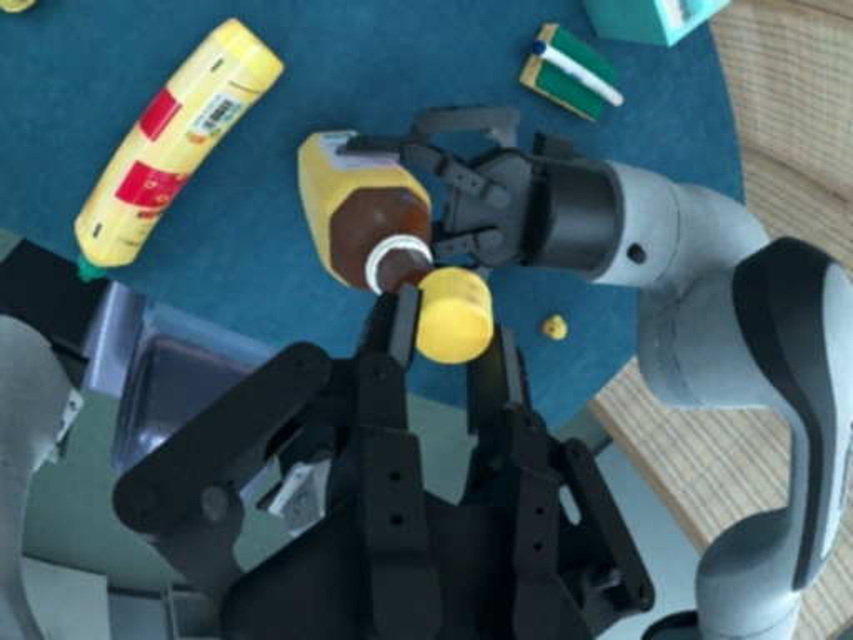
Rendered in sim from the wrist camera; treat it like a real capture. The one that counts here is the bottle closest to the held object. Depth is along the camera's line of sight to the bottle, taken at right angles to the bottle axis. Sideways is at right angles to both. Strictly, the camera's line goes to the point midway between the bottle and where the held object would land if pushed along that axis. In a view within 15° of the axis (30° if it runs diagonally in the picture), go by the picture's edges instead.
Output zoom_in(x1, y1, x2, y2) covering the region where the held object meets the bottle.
zoom_in(360, 190, 530, 360)
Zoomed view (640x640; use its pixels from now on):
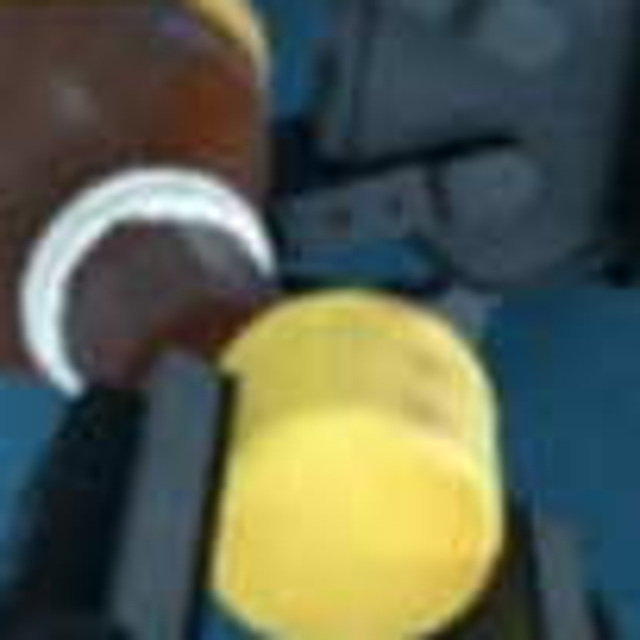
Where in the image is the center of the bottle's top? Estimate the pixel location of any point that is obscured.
[211, 385]
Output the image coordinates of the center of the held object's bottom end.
[343, 417]
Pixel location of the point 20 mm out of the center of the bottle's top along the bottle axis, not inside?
[286, 501]
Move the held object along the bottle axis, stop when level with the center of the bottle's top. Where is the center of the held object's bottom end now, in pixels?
[295, 352]
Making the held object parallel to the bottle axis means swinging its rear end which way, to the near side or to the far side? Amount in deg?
far side, 14°
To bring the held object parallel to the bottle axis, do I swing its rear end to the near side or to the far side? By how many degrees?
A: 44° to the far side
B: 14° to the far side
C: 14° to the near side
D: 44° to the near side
B
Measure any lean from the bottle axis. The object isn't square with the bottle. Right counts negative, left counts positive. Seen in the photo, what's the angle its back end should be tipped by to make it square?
-22°
